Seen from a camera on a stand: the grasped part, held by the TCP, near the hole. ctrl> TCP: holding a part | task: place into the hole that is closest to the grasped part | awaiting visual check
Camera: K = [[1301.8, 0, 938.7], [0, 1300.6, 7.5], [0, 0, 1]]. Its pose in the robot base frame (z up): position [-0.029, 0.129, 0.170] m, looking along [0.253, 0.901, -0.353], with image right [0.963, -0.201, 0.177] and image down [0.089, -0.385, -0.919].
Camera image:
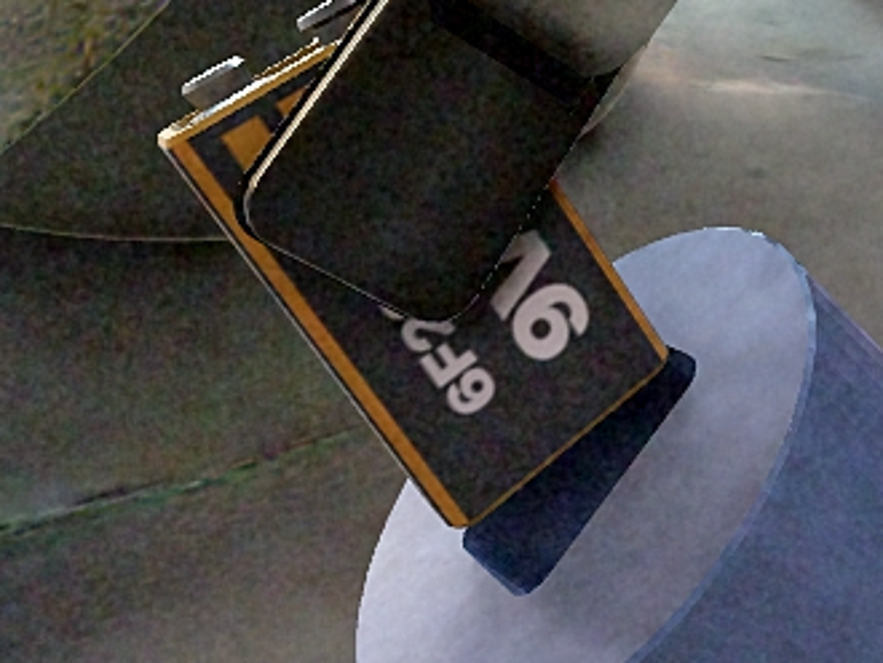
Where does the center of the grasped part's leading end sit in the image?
(548, 425)

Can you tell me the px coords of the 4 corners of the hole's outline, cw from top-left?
(623, 324), (706, 363), (525, 606), (453, 539)

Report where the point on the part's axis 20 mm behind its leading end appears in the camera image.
(440, 271)

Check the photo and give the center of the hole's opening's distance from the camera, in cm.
15.0 cm

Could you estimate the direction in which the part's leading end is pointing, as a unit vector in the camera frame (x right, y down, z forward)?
[0.46, 0.85, 0.26]

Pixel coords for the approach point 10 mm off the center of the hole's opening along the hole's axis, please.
(514, 399)

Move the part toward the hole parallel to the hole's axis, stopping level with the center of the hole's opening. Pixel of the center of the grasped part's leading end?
(582, 452)

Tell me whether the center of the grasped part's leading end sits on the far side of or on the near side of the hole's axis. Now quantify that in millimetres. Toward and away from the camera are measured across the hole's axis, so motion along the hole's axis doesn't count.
0.5 mm to the near side

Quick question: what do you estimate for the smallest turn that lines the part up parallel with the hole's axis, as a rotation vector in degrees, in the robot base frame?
[10, -8, 9]

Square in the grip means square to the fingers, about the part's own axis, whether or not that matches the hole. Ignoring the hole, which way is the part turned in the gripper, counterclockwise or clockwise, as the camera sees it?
It's turned counterclockwise in the gripper.

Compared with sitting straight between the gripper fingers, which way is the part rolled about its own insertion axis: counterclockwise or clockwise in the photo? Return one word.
counterclockwise

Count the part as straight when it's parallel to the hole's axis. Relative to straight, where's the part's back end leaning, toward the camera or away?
It's leaning away from the camera.

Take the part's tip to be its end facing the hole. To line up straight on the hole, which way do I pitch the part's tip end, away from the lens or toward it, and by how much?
Away from the lens, 8°

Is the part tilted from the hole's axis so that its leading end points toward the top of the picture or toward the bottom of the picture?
Down

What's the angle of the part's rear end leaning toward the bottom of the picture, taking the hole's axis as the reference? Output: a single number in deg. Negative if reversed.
-14

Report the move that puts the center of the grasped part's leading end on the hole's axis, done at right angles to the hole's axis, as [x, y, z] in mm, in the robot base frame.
[-0.3, 0.3, -0.3]

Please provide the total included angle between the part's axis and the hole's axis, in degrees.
16
